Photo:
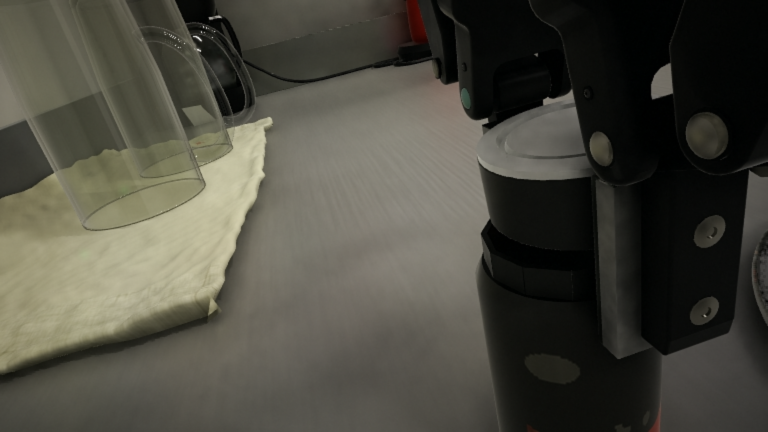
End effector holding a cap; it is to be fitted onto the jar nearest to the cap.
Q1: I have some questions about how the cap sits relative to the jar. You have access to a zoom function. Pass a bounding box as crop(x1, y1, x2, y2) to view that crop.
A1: crop(338, 2, 768, 432)
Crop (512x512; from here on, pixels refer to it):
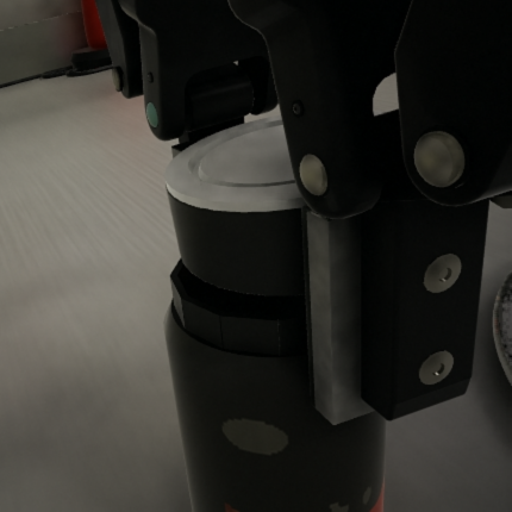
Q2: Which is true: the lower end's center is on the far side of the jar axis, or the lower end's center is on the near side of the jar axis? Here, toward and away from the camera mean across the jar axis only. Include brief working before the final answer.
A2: Lower end at (292, 234), jar at (266, 267)
Gap along the axis ≈ 5.3 mm
Pushed straight on, it lands at (293, 259)
Its miss has a component of 7.1 px to the far side
Scale that way ≈ 2.51 px/mm
Offset = 7.1 / 2.51 = 2.8 mm
Answer: Far side
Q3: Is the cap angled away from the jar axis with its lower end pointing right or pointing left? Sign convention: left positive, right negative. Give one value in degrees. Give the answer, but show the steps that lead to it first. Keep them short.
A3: Lower end at (292, 234)
10 mm back along its center line: (287, 184)
If it were straight, that would be at (290, 183)
The difference has a component of 3.7 px left
At about 6.12 px/mm, that's 3.7 / 6.12 = 0.6 mm
Its tail end leans asin(0.6 / 10) = 3° that way, so its lower end points right
Answer: -3
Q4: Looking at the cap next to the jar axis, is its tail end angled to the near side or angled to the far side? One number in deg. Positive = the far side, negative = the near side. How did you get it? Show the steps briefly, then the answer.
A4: If it were straight, the cap would be seen about 64° from end-on
It's seen about 62° from end-on
Its tail end leans 64 - 62 = 2° to the near side, so its lower end points to the far side
Answer: -2
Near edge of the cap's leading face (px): (298, 296)
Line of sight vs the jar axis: 61°
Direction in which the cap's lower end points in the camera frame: [0.28, 0.86, 0.42]
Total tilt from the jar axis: 4°
